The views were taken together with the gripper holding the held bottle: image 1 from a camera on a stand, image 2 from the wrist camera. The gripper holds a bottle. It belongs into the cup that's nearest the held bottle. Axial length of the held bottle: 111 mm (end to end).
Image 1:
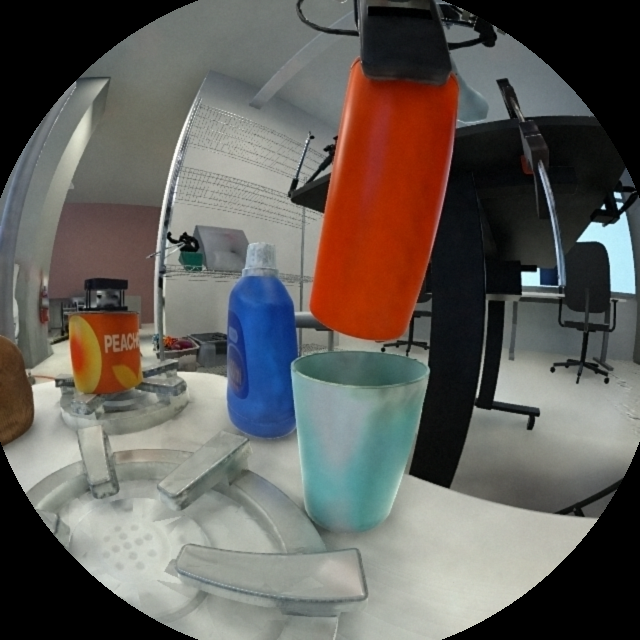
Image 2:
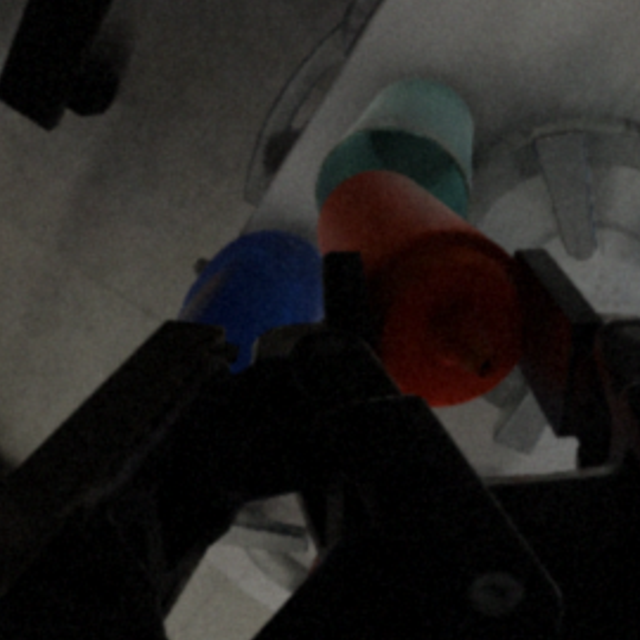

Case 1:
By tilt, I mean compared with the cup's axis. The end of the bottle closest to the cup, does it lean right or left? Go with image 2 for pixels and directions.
It leans left.

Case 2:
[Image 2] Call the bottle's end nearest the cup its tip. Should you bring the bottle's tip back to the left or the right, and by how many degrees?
The right, 13°

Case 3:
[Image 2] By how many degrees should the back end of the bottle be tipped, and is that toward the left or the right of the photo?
13°, toward the left.

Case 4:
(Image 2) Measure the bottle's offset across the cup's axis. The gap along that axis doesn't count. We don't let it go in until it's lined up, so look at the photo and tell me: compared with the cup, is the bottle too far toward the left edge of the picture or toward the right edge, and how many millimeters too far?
Toward the left edge, 1.1 mm

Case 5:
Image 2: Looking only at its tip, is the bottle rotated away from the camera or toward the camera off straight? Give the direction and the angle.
Away from the camera, 20°

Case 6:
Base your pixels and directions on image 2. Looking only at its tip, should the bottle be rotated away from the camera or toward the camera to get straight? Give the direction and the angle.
Toward the camera, 20°

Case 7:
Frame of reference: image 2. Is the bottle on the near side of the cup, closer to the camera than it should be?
No

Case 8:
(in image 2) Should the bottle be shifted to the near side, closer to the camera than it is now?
Yes

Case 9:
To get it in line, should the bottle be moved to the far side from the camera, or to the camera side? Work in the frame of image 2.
To the camera side, 2.0 mm.
